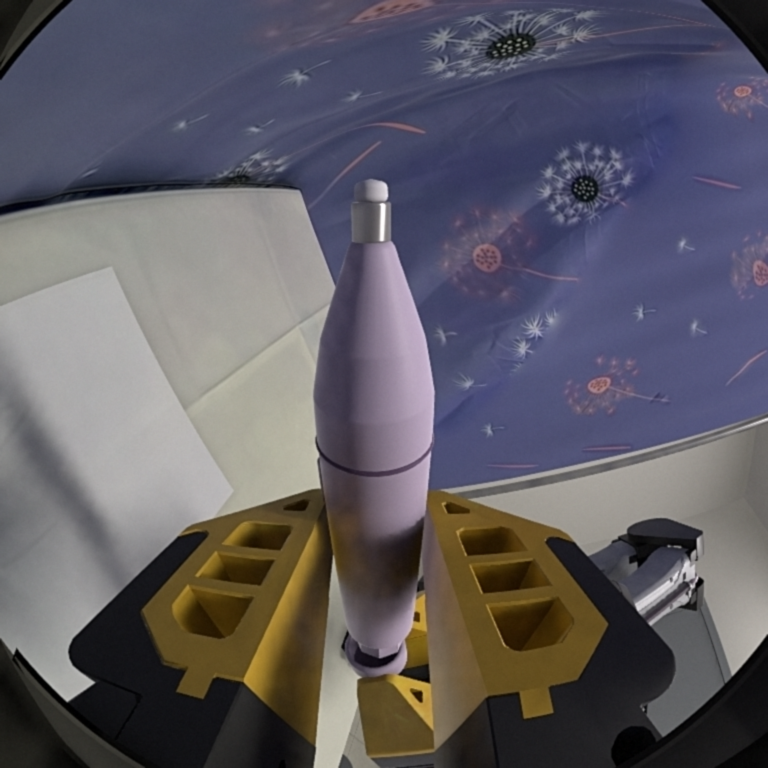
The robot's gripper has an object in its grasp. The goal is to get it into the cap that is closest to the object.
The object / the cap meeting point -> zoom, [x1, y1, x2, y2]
[300, 530, 480, 710]
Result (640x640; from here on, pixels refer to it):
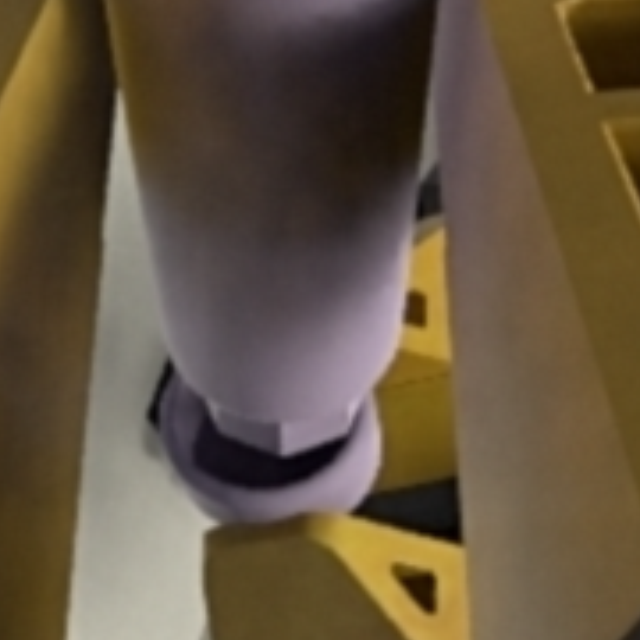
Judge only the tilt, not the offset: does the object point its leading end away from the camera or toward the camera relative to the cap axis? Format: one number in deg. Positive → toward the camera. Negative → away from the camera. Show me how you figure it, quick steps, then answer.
Leading end at (283, 380)
50 mm back along its center line: (275, 105)
If it were straight, that would be at (204, 93)
The difference has a component of 26.9 px toward the camera
At about 10.79 px/mm, that's 26.9 / 10.79 = 2.5 mm
Its rear end leans asin(2.5 / 50) = 3° that way, so its leading end points away from the camera
=> -3
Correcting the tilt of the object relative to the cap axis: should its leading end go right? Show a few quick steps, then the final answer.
Leading end at (283, 380)
50 mm back along its center line: (275, 105)
If it were straight, that would be at (204, 93)
The difference has a component of 64.7 px right
At about 13.94 px/mm, that's 64.7 / 13.94 = 4.6 mm
Its rear end leans asin(4.6 / 50) = 5° that way, so its leading end points left
=> Yes
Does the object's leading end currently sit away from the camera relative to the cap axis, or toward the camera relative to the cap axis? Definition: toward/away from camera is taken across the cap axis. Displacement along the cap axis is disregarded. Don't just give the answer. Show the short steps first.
Leading end at (283, 380), cap at (264, 409)
Gap along the axis ≈ 1.8 mm
Pushed straight in, it lands at (285, 387)
Its miss has a component of 15.5 px away from the camera
Scale that way ≈ 8.59 px/mm
Offset = 15.5 / 8.59 = 1.8 mm
=> Away
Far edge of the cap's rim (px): (241, 335)
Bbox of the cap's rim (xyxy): [172, 332, 357, 490]
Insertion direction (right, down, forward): [0.11, 0.88, 0.46]
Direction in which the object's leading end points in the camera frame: [0.00, 0.88, 0.48]
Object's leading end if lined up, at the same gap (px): (261, 402)
